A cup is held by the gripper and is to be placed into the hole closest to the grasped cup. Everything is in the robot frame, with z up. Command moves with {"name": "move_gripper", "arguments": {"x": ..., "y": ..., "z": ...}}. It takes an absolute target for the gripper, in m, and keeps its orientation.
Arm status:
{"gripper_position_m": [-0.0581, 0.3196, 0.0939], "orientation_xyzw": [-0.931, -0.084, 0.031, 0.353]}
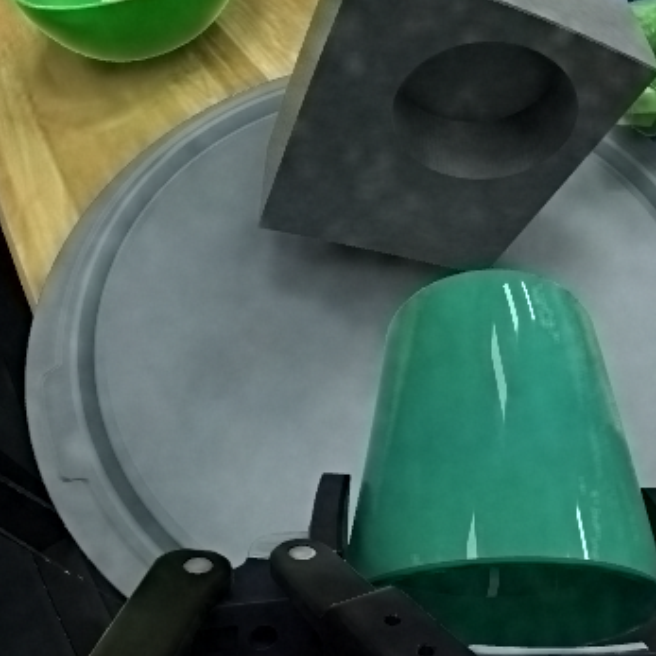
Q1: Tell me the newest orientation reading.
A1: [-0.931, -0.084, 0.031, 0.353]
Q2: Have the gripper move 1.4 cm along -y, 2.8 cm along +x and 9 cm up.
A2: {"name": "move_gripper", "arguments": {"x": -0.0301, "y": 0.3056, "z": 0.1839}}
